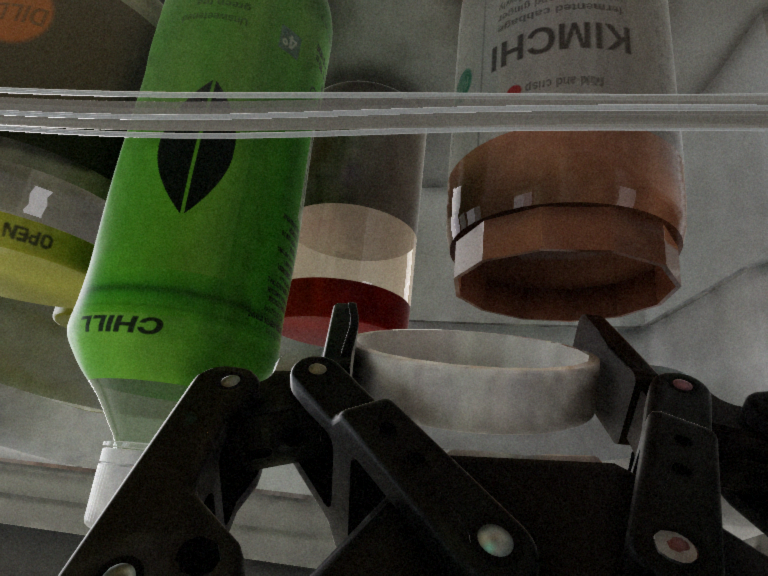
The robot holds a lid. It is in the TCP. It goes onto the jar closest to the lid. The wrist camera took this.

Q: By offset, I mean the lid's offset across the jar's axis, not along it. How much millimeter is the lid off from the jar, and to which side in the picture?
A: 26.6 mm to the left

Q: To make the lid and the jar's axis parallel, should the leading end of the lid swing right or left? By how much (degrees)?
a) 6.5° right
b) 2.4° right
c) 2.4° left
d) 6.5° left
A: c

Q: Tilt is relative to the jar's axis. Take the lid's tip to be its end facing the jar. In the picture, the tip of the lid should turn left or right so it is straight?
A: left

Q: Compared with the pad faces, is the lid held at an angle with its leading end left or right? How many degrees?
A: 0.0°

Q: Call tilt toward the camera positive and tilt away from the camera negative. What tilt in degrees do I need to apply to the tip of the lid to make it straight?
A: -21.6°

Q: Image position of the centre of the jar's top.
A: [558, 291]

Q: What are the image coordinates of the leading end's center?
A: [468, 344]

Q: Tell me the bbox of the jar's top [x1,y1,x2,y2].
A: [453, 248, 680, 321]

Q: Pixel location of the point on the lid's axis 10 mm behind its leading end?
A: [466, 377]

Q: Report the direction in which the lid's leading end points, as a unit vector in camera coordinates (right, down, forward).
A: [0.05, -1.00, -0.04]

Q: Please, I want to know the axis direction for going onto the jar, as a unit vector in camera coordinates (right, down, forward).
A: [0.10, -0.94, 0.33]

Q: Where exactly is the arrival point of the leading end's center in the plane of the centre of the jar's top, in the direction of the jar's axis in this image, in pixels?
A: [471, 283]
